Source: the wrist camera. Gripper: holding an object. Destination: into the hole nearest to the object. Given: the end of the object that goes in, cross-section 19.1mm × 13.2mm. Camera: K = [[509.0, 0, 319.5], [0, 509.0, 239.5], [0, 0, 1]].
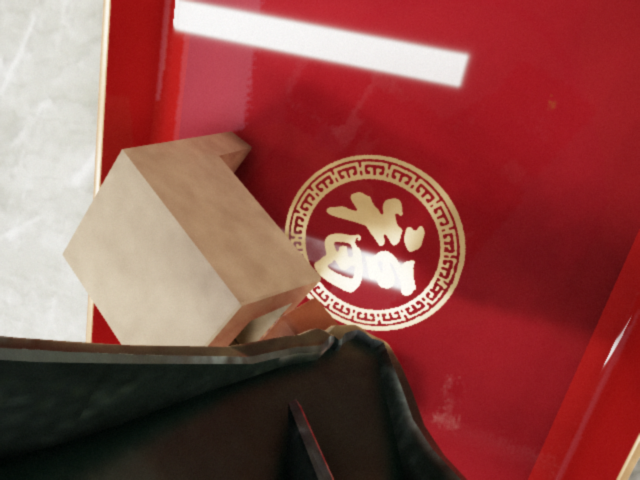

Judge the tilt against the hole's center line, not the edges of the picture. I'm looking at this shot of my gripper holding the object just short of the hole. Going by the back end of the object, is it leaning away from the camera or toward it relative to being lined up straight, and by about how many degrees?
Toward the camera, 3.9°
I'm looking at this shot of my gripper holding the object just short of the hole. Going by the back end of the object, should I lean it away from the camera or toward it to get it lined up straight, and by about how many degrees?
Away from the camera, 3.9°
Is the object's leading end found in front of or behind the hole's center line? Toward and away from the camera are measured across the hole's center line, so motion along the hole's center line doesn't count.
in front
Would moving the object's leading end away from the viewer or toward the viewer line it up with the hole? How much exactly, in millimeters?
8.6 mm away
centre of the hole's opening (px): (249,337)
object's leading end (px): (276,327)
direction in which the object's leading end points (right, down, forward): [-0.62, -0.70, 0.35]
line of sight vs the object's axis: 74.0°
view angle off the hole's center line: 76.9°
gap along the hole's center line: 4.0 mm
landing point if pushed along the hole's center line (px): (265,313)
